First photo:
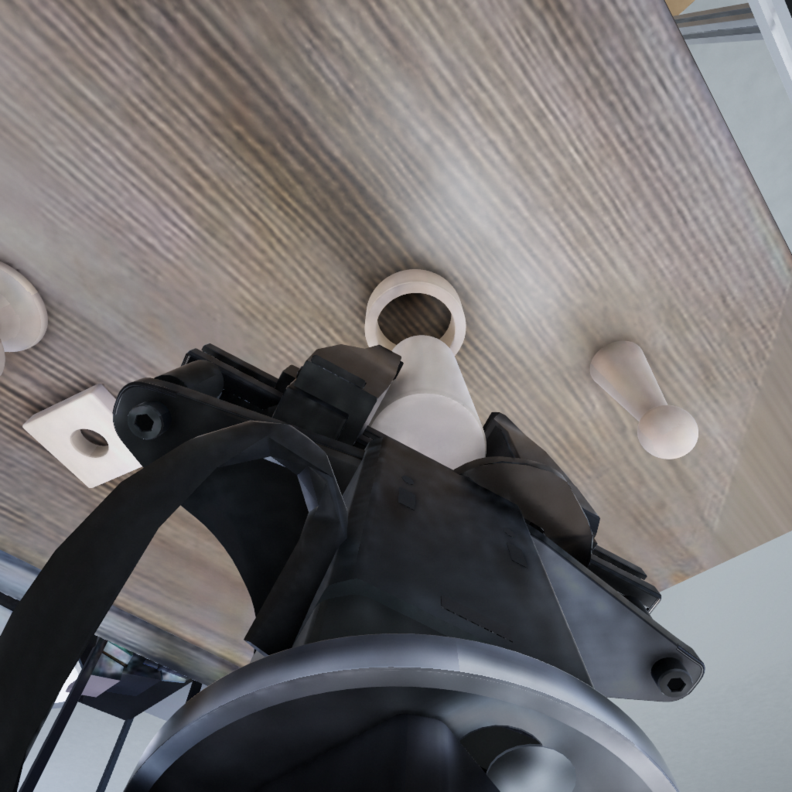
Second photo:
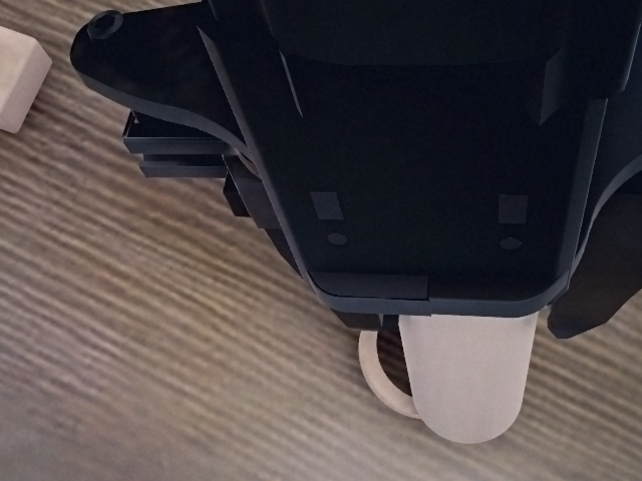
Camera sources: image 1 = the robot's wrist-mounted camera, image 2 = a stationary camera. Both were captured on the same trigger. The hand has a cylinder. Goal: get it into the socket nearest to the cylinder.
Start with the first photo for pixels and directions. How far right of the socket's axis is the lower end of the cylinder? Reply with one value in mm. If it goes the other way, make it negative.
1.1
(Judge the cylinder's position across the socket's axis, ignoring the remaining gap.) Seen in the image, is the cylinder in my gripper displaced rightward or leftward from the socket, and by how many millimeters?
Rightward, 1.1 mm
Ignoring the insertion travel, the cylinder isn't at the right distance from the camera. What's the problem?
It's too far from the camera.
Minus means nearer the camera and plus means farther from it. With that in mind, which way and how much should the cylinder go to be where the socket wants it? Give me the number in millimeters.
-15.2 mm
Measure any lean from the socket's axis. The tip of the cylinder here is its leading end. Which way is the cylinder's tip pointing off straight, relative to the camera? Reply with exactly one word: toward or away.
away
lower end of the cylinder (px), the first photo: (421, 370)
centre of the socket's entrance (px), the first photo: (415, 330)
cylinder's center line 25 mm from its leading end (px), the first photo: (422, 385)
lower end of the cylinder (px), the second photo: (466, 390)
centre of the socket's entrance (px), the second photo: (432, 344)
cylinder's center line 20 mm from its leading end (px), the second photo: (466, 362)
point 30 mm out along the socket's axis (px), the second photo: (448, 329)
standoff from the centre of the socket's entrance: 5.8 mm
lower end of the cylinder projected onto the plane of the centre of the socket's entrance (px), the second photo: (463, 391)
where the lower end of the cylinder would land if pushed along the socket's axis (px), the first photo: (420, 363)
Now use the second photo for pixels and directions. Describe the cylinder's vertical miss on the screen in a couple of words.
Too far down
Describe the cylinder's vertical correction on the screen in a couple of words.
Move it up
